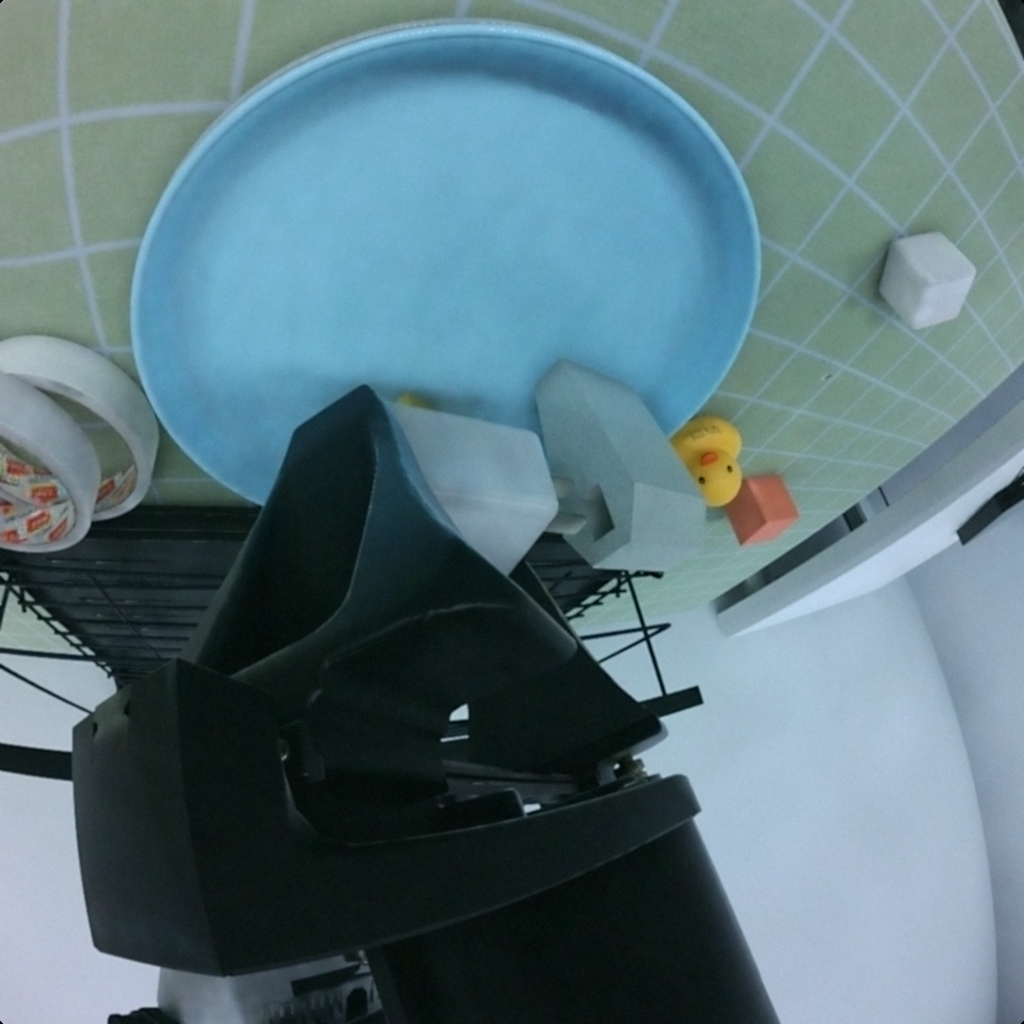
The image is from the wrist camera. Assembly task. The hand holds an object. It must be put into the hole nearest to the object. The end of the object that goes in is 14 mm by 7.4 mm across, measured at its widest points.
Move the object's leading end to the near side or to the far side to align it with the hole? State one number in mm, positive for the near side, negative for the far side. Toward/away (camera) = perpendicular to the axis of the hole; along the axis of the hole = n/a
0.6

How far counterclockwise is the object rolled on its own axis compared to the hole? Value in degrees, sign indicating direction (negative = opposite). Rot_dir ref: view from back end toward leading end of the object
6

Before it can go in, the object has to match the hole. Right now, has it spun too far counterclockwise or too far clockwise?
counterclockwise

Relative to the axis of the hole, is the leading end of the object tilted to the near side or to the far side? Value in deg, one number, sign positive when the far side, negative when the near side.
-10

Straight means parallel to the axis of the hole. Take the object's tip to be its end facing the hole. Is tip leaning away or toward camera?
toward
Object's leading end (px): x=576, y=506
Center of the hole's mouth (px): x=597, y=512
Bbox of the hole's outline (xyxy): [580, 482, 615, 542]
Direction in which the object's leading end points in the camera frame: [0.89, 0.13, 0.43]
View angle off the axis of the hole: 45°
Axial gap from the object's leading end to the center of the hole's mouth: 7.8 mm
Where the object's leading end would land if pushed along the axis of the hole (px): x=595, y=510
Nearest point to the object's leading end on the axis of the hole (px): x=577, y=509
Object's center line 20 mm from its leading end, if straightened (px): x=518, y=497
